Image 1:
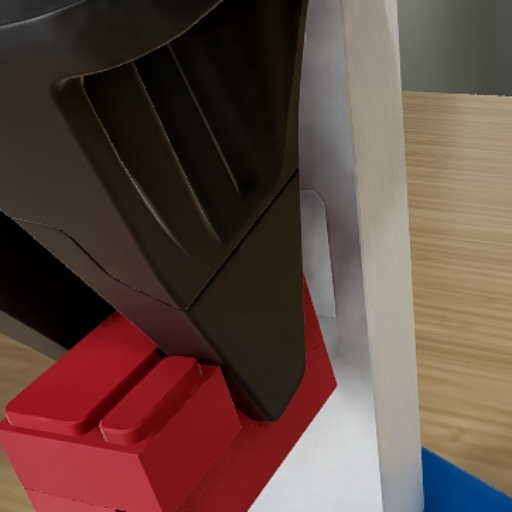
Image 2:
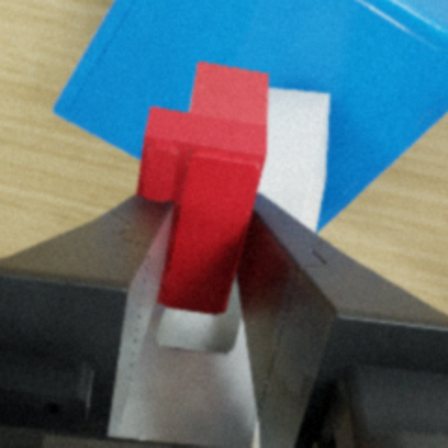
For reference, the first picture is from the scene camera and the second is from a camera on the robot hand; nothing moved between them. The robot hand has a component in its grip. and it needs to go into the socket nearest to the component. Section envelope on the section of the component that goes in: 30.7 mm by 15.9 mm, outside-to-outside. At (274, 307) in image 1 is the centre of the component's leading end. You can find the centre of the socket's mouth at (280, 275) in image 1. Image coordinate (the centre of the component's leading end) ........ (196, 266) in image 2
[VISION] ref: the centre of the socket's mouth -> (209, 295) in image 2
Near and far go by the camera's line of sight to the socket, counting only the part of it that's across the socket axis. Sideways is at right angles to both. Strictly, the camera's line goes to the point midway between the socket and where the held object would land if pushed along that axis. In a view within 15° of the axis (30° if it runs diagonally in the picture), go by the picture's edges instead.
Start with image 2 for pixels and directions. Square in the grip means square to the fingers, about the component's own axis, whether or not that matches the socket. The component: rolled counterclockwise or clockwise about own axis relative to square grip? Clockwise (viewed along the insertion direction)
Clockwise
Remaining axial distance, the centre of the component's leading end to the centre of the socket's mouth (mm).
11 mm
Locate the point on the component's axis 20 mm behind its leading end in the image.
(208, 206)
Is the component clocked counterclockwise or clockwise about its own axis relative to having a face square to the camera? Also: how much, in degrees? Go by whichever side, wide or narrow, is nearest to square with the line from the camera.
4° counterclockwise
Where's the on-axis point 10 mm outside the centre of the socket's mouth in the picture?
(206, 267)
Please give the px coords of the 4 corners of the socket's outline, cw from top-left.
(188, 242), (259, 251), (232, 355), (153, 343)
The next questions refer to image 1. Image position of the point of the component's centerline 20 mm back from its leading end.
(206, 381)
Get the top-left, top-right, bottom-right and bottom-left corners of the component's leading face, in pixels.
(208, 225), (289, 225), (338, 385), (261, 377)
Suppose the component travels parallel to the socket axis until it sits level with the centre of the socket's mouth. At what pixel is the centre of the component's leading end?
(293, 274)
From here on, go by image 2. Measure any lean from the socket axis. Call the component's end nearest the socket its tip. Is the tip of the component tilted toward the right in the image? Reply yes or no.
no
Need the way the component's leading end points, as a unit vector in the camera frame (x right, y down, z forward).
[-0.19, 0.74, 0.64]
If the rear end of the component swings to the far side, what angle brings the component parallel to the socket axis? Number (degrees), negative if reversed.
1
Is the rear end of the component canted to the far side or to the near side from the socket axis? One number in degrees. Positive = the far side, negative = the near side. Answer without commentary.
-1
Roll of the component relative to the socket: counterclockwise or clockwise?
Counterclockwise
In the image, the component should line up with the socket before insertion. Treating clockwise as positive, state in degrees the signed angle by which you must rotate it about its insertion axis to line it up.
+9°
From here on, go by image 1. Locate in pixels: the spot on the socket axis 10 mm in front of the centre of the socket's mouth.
(261, 306)
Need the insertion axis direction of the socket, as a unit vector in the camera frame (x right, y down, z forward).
[0.25, -0.47, 0.85]
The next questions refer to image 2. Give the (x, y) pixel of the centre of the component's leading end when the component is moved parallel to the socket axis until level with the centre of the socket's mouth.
(198, 295)
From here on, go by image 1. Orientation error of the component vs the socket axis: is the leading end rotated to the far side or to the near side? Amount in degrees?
8° to the near side
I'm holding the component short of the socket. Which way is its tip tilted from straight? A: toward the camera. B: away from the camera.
A
